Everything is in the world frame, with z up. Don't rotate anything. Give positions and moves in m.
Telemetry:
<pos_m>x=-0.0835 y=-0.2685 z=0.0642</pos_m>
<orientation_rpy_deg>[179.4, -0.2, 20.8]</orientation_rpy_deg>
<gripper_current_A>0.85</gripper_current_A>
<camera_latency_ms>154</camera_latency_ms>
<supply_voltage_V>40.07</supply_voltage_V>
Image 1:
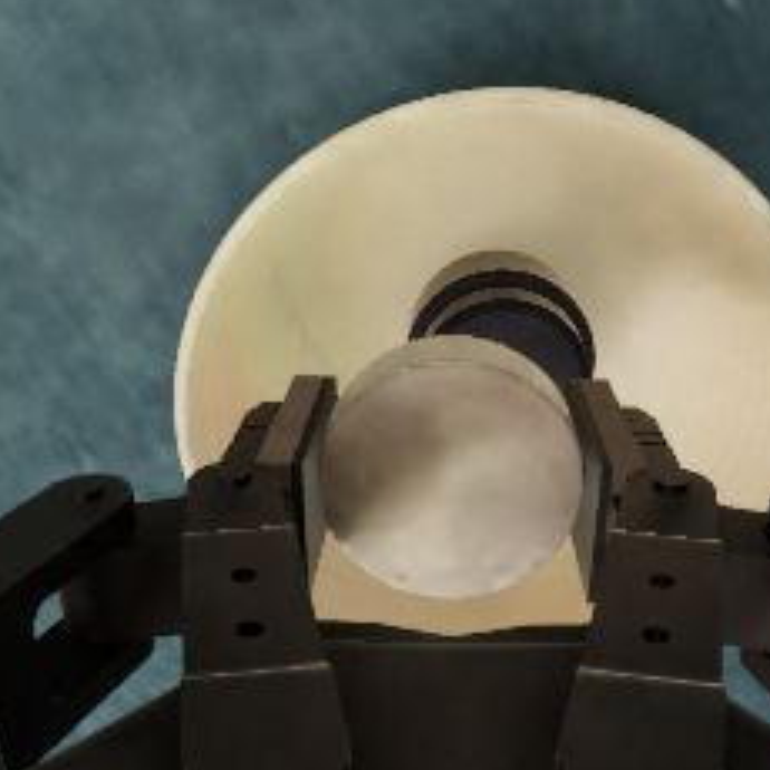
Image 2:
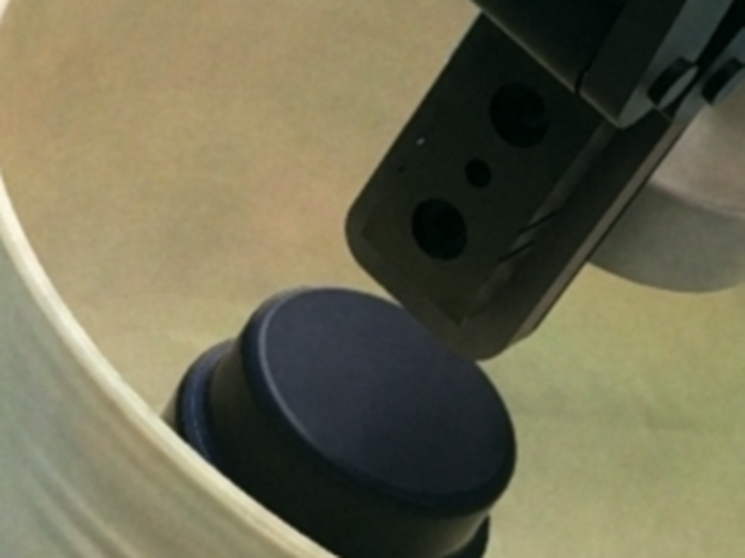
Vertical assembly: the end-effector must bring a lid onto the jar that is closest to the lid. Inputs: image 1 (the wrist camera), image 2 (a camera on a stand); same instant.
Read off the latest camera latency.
154 ms
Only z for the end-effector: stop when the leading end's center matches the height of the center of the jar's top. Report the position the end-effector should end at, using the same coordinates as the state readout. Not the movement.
x=-0.0835 y=-0.2685 z=0.0300
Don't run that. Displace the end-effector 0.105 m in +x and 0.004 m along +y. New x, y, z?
x=0.0215 y=-0.2645 z=0.0642
